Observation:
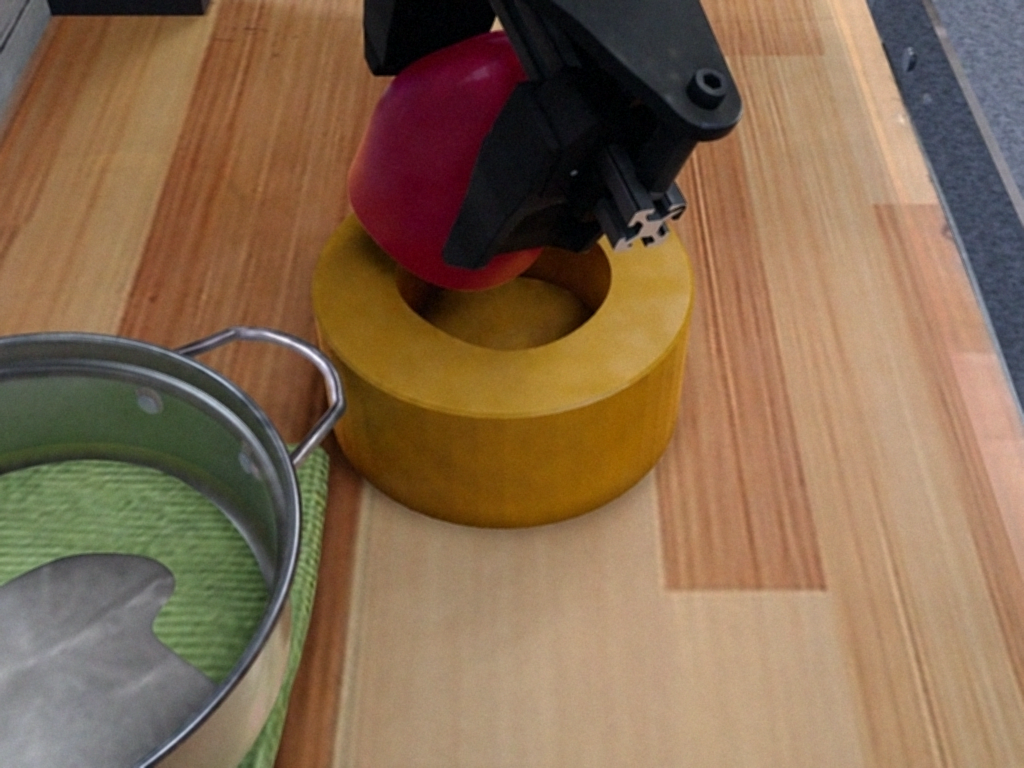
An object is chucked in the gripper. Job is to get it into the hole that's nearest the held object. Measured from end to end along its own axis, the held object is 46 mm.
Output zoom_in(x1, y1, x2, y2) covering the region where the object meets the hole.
zoom_in(180, 0, 750, 570)
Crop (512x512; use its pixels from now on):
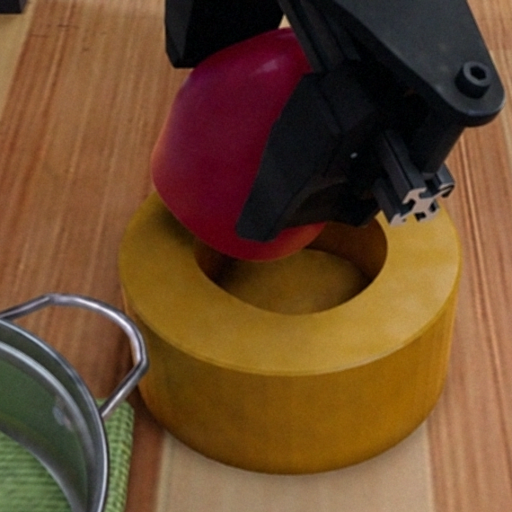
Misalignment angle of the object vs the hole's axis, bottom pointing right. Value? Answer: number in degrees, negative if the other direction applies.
-16
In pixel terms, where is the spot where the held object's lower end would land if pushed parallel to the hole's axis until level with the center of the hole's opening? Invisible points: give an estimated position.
(243, 210)
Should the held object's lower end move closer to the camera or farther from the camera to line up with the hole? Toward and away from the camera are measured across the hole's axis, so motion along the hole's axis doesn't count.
closer
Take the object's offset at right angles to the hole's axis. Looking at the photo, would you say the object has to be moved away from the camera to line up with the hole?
No
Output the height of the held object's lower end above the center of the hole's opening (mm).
7.5 mm
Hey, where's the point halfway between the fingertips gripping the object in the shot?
(254, 144)
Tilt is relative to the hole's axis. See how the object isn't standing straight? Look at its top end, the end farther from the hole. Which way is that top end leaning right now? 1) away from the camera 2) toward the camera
2
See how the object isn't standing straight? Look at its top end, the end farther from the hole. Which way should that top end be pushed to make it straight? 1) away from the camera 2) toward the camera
1
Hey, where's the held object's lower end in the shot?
(242, 184)
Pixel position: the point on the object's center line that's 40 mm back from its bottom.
(292, 58)
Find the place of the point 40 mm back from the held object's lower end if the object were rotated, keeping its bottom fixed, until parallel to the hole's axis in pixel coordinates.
(234, 26)
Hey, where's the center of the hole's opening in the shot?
(290, 246)
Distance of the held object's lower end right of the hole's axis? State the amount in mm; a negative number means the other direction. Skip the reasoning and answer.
-10.3
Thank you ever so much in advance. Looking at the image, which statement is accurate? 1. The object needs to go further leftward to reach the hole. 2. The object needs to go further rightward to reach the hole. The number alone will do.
2
